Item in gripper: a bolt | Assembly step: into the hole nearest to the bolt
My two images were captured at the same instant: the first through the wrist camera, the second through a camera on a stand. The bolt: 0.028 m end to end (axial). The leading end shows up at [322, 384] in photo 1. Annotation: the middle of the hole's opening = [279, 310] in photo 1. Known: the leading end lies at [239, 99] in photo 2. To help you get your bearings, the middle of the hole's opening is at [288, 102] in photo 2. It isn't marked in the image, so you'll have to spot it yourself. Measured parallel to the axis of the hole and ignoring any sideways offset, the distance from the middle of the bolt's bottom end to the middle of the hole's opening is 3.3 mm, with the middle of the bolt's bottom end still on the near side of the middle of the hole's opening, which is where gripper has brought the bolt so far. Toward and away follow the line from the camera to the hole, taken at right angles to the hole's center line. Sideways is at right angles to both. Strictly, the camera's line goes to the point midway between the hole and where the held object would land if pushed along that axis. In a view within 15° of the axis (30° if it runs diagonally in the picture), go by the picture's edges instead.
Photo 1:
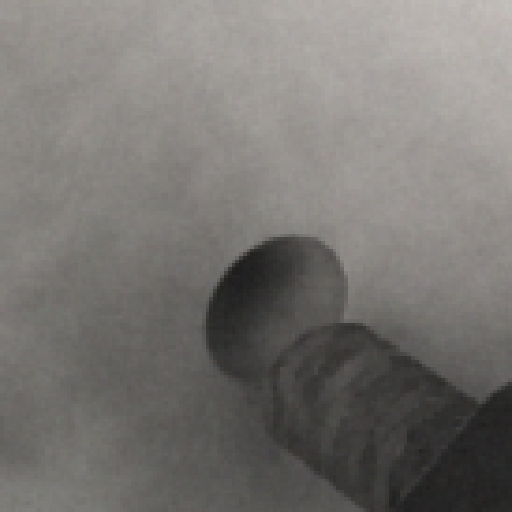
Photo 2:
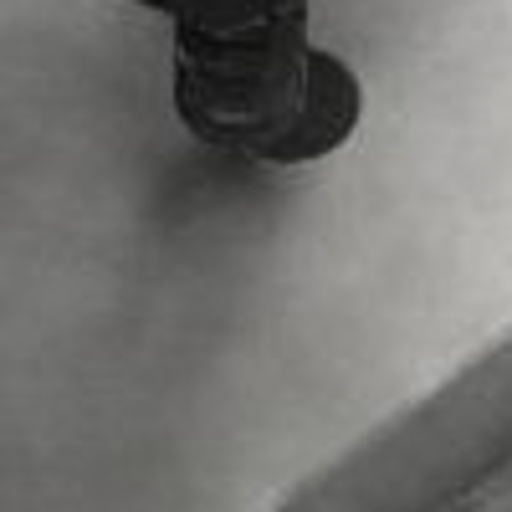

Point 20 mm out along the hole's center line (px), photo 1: [467, 464]
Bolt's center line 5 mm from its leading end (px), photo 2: [240, 52]
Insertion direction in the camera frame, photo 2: [-0.01, 0.59, 0.81]
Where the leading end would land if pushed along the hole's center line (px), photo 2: [241, 130]
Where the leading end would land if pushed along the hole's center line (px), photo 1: [295, 361]
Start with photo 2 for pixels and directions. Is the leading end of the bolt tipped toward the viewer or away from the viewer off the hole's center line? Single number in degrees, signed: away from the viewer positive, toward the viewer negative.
1.9
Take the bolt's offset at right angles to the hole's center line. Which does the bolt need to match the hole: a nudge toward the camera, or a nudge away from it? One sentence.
It needs a nudge away from the camera.
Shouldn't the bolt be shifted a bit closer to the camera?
No
